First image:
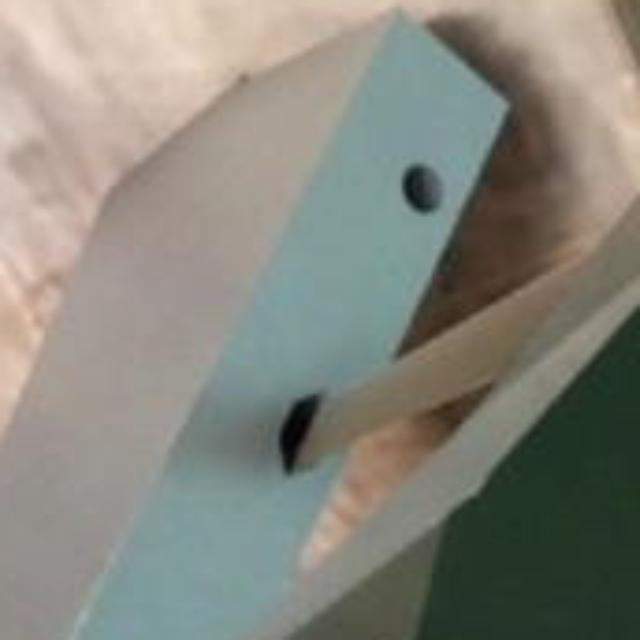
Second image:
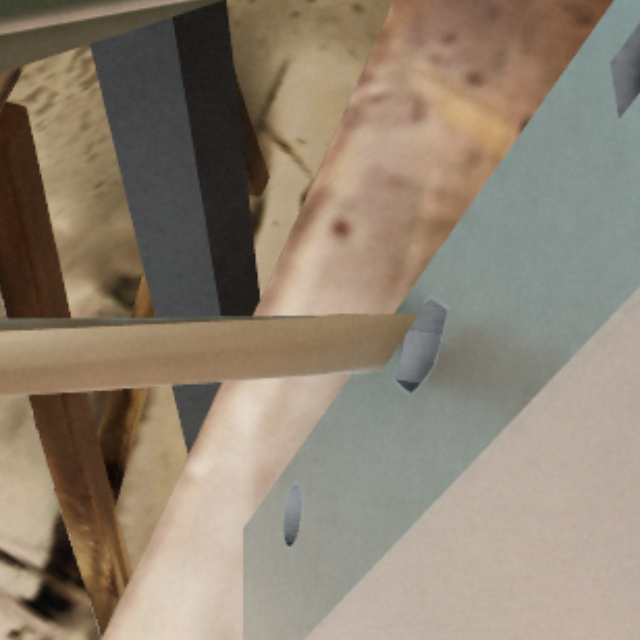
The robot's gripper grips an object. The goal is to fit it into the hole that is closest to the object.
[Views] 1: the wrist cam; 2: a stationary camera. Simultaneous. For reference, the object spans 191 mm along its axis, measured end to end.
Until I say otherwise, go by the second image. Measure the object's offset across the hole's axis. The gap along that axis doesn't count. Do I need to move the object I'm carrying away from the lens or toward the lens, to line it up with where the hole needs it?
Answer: I need to move it away from the lens.

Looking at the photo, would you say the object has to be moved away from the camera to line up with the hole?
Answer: Yes

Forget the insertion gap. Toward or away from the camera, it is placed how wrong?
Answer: Too much toward the camera

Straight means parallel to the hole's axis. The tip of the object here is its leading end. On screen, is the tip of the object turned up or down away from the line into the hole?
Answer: up

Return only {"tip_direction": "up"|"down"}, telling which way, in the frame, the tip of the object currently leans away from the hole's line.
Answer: {"tip_direction": "up"}

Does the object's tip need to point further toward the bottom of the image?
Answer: Yes

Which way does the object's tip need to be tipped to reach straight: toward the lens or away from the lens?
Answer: Toward the lens, by 3°.

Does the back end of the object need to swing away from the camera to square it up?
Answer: Yes

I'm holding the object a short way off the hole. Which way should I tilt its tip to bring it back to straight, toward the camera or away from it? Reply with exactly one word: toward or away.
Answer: toward
